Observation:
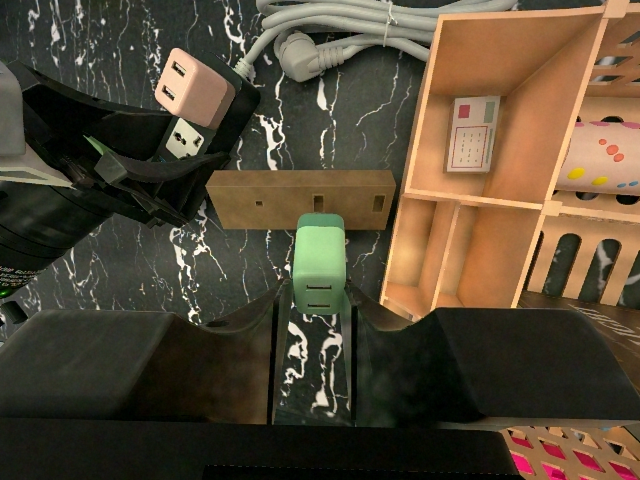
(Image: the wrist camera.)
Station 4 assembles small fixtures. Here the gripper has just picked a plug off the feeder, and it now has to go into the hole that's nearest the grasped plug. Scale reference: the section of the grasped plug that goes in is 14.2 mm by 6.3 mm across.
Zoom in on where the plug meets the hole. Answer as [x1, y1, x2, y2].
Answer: [270, 190, 390, 310]
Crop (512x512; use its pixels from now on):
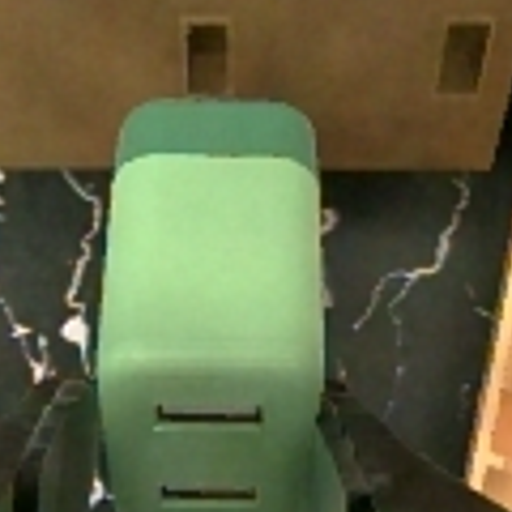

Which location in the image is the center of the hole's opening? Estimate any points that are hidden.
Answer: (207, 59)

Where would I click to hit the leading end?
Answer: (218, 128)

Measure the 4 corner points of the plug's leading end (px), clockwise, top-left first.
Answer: (198, 93), (238, 94), (236, 160), (198, 160)

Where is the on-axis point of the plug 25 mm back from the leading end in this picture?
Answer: (215, 241)

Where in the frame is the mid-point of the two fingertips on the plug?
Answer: (211, 369)

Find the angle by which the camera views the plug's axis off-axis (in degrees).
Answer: 41

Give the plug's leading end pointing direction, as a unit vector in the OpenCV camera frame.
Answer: [0.02, -0.71, 0.70]

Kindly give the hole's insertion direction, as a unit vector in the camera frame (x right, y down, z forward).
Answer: [0.02, -0.73, 0.69]

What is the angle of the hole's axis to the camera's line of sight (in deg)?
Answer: 38

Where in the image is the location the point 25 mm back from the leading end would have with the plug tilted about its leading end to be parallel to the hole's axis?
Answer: (215, 243)

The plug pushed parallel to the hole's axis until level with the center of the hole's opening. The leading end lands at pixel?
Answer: (219, 58)

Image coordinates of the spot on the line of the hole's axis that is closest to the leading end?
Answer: (204, 129)

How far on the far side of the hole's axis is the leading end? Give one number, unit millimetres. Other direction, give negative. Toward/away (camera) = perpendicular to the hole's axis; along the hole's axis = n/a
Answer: -0.3
